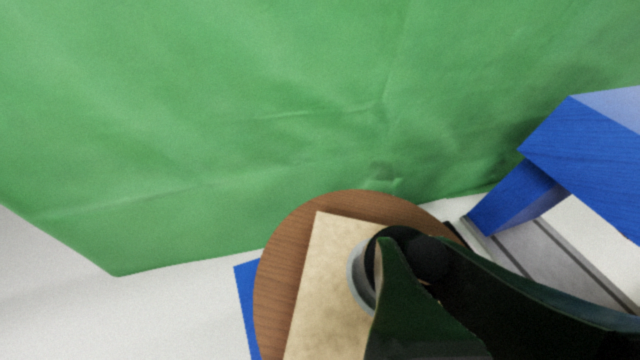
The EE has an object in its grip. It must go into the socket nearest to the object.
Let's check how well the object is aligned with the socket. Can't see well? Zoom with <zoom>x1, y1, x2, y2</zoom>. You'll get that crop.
<zoom>300, 190, 470, 360</zoom>
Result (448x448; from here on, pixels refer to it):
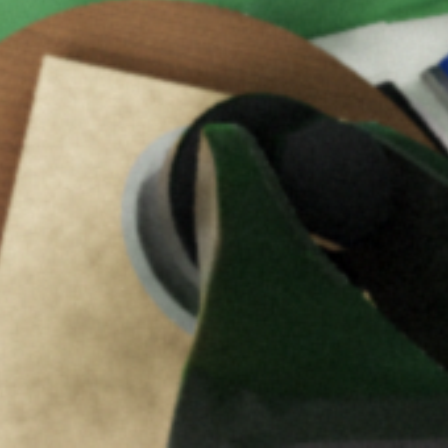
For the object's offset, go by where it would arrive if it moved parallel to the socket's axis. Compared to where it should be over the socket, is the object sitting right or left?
right
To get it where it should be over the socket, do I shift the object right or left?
left
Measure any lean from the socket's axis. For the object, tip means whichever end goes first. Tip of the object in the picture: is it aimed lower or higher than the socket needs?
higher
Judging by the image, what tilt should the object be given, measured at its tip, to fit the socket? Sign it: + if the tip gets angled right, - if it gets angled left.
-5°
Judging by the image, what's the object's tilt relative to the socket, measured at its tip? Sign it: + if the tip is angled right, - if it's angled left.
5°
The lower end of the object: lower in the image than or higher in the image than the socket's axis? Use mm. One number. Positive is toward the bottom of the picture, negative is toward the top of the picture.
-2.0
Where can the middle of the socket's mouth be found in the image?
(232, 226)
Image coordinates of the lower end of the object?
(252, 206)
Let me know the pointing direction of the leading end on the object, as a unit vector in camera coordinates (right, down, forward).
[-0.02, 0.44, 0.90]
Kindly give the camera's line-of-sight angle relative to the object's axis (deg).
19°
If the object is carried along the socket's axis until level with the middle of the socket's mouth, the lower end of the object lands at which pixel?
(242, 217)
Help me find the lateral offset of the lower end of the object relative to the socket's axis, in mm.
3.4 mm
